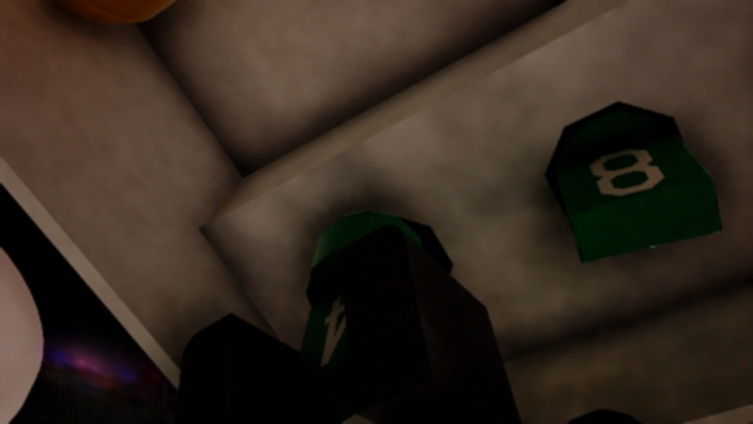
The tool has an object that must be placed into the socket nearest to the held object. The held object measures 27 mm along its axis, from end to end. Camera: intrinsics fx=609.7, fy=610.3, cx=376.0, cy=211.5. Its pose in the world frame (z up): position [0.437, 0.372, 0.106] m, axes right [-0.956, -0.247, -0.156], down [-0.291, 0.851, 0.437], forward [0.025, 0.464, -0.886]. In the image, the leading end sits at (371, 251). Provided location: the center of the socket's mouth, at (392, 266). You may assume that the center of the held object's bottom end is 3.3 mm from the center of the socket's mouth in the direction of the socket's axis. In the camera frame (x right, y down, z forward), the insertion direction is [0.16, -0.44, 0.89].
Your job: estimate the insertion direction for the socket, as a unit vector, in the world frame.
[0.00, 0.00, -1.00]

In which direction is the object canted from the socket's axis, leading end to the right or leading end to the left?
Left

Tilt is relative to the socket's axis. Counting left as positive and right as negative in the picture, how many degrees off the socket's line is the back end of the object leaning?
-6°

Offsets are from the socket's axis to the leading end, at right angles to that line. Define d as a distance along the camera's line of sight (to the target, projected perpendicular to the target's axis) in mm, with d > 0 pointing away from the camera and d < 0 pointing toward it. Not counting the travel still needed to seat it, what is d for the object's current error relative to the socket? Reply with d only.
-4

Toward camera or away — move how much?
4 mm away from the camera.

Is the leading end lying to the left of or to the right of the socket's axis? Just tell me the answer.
Left

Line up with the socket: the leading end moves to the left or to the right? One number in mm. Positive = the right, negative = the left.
4

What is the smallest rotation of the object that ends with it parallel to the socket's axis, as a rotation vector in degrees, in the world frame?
[2, 6, 0]

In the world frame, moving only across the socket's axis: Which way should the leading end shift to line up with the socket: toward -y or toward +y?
+y

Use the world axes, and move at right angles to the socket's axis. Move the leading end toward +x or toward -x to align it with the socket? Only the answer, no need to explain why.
-x

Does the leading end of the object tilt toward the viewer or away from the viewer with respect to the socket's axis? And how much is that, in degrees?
Toward, 2°
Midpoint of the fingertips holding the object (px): (333, 325)
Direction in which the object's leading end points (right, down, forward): [0.06, -0.50, 0.87]
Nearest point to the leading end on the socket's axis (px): (389, 278)
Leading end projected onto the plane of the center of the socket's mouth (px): (375, 240)
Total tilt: 6°
